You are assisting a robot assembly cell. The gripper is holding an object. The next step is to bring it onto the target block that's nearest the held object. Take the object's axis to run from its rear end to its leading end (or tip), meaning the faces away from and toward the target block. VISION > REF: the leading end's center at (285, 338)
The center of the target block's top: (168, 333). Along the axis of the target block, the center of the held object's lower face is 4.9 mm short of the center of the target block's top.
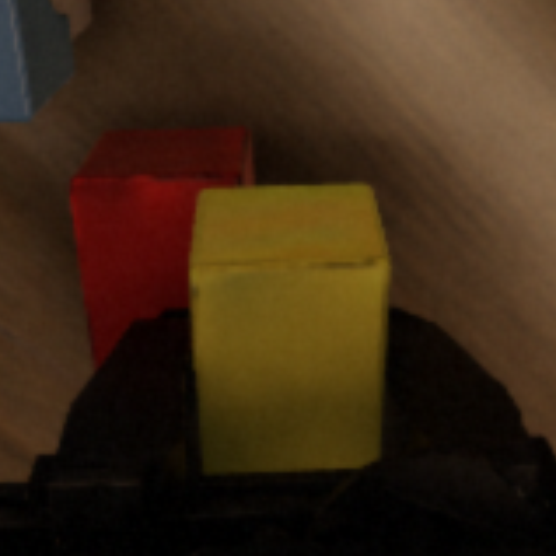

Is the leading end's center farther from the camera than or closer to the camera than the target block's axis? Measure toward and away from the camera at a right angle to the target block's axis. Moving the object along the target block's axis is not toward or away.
closer
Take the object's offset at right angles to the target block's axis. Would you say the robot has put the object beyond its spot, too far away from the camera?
No
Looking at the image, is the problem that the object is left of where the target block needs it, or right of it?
It's right of it.
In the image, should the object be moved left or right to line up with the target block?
Left
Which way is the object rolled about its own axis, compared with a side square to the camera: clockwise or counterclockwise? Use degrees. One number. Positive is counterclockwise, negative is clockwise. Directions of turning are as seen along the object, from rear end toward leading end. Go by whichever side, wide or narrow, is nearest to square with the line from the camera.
-4
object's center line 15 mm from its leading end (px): (288, 384)
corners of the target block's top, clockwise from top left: (63, 175), (243, 172), (258, 467), (105, 470)
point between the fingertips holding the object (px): (285, 371)
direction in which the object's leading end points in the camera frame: [-0.07, -0.53, 0.84]
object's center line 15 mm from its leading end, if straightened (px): (283, 379)
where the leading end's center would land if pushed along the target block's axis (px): (285, 326)
